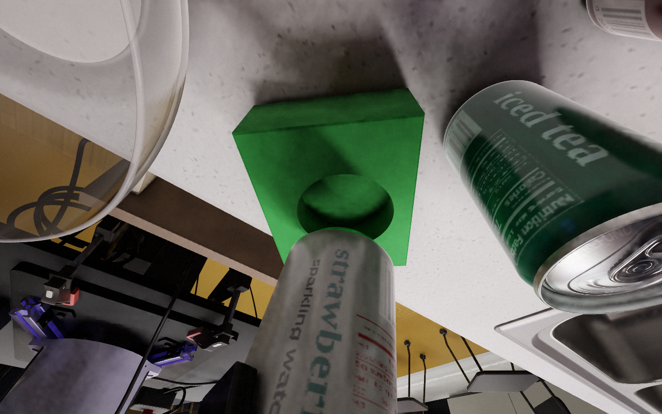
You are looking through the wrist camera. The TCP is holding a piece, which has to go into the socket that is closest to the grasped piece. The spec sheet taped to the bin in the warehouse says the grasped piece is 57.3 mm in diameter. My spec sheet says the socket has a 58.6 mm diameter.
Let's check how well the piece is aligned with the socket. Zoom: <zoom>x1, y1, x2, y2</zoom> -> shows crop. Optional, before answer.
<zoom>190, 34, 570, 414</zoom>
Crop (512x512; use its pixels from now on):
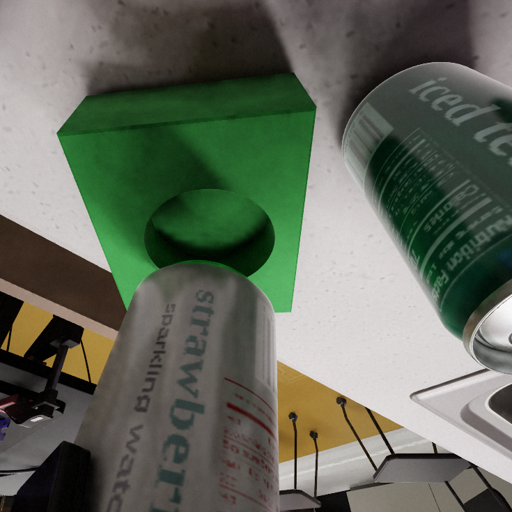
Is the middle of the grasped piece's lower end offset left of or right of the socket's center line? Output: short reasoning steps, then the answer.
Leading end at (205, 299), socket at (208, 243)
Gap along the axis ≈ 23.4 mm
Pushed straight in, it lands at (205, 259)
Its miss has a component of 3.2 px left
Scale that way ≈ 2.16 px/mm
Offset = 3.2 / 2.16 = 1.5 mm
Final answer: left
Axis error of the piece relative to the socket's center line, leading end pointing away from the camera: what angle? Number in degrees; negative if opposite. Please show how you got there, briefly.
If it were straight, the piece would be seen about 52° from end-on
It's seen about 51° from end-on
Its tail end leans 52 - 51 = 1° closer to the camera, so its leading end points farther from the camera
Final answer: 1
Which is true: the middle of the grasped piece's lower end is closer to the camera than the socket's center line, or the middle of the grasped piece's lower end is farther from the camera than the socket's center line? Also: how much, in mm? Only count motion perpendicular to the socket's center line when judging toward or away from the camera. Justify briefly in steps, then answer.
Leading end at (205, 299), socket at (208, 243)
Gap along the axis ≈ 23.4 mm
Pushed straight in, it lands at (205, 259)
Its miss has a component of 16.1 px farther from the camera
Scale that way ≈ 1.56 px/mm
Offset = 16.1 / 1.56 = 10.3 mm
Final answer: 10.3 mm farther
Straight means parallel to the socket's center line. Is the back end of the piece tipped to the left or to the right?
left
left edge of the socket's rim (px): (144, 243)
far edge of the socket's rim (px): (208, 286)
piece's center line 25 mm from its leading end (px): (195, 352)
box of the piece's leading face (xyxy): [151, 258, 262, 333]
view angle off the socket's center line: 42°
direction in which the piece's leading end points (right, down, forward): [0.18, -0.62, 0.76]
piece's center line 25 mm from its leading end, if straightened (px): (204, 354)
